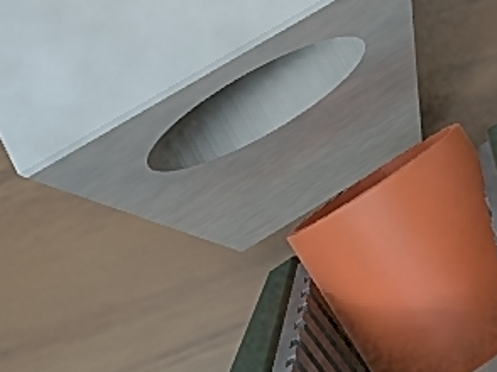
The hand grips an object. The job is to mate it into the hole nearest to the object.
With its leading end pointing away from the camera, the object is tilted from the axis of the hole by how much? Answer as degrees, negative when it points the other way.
-11.6
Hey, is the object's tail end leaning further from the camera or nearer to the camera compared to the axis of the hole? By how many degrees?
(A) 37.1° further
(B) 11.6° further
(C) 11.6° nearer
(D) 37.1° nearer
B
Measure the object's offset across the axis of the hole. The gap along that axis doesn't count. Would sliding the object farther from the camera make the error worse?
Yes
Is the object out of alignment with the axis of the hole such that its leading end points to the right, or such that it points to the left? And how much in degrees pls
2.1° left
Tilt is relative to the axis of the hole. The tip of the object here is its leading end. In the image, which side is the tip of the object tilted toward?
Left
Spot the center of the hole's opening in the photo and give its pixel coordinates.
(260, 105)
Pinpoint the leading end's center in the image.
(373, 178)
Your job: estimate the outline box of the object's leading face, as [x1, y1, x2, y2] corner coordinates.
[285, 122, 458, 236]
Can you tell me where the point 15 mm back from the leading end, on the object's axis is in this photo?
(433, 273)
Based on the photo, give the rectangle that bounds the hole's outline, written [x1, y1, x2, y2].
[147, 36, 365, 171]
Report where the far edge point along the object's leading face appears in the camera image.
(367, 175)
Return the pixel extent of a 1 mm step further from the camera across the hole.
2.2
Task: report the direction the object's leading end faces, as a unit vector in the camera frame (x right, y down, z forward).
[-0.54, -0.84, 0.05]
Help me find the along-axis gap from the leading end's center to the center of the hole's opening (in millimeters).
10.9
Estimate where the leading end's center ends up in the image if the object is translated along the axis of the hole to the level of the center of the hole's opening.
(332, 109)
